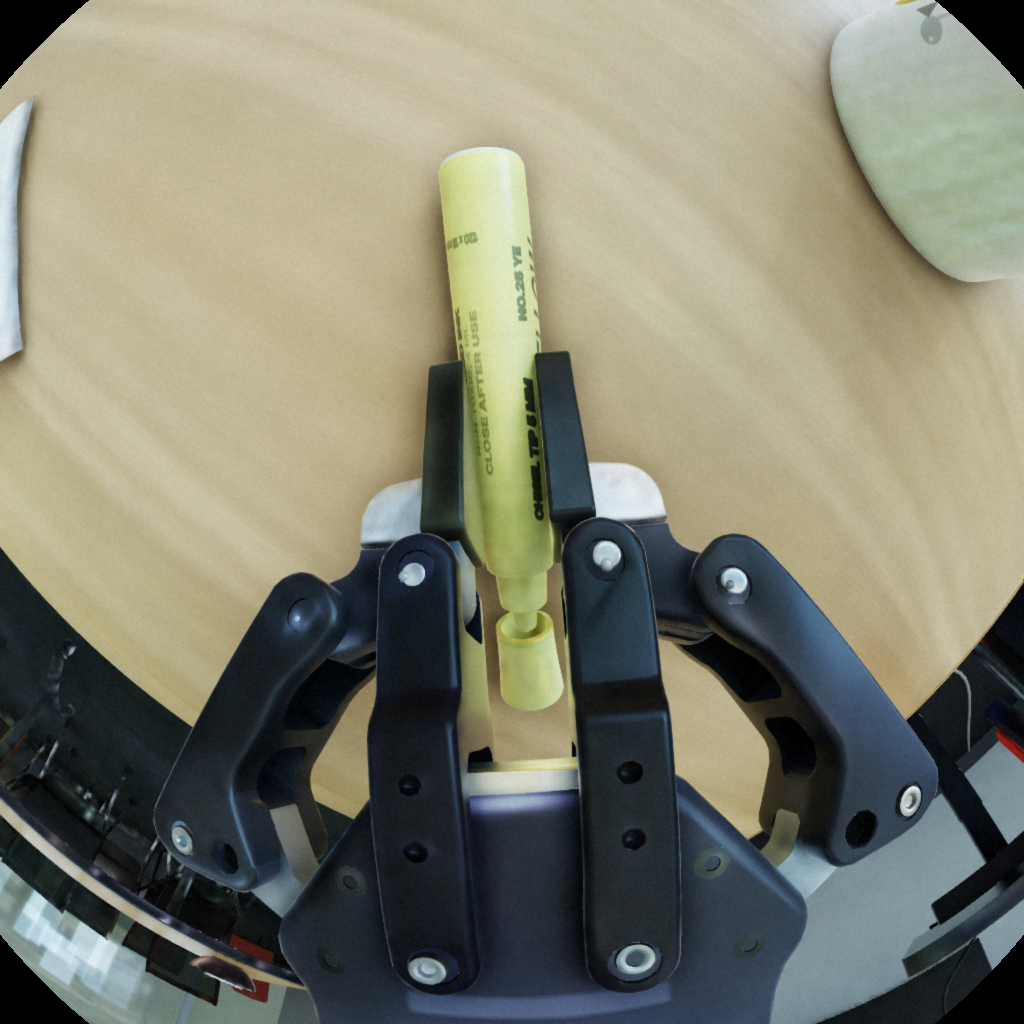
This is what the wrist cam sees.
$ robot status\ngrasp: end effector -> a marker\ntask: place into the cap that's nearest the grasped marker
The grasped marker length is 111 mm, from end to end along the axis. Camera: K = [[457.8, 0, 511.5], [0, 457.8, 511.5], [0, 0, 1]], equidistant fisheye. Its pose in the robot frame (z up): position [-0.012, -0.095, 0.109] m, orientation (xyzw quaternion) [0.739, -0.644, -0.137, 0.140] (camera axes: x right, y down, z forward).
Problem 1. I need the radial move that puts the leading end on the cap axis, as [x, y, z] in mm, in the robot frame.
[-0.2, 0.9, -6.9]

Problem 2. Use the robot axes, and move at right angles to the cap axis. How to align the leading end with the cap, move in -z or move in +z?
-z

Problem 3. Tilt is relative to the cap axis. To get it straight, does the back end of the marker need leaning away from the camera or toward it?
Toward the camera

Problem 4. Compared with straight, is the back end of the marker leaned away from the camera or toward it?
Away from the camera

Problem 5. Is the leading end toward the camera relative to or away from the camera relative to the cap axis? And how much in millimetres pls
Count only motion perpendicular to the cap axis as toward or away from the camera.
6.9 mm toward

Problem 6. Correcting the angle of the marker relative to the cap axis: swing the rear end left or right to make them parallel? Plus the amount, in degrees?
1° left

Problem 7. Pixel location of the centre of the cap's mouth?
(524, 624)

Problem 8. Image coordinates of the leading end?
(526, 632)

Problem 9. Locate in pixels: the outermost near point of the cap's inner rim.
(525, 638)

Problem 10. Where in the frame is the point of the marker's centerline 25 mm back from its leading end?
(518, 540)

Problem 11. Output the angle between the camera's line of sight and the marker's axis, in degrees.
57

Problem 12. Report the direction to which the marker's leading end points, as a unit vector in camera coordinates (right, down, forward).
[0.09, 0.95, 0.31]

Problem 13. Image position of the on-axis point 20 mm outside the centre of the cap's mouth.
(515, 559)

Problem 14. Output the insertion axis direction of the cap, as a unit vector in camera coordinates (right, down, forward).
[0.11, 0.92, 0.38]

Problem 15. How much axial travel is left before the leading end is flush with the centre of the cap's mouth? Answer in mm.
2.6 mm

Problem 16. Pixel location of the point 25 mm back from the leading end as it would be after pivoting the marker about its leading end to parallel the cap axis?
(515, 544)

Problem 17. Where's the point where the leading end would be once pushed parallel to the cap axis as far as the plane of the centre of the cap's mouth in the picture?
(527, 640)
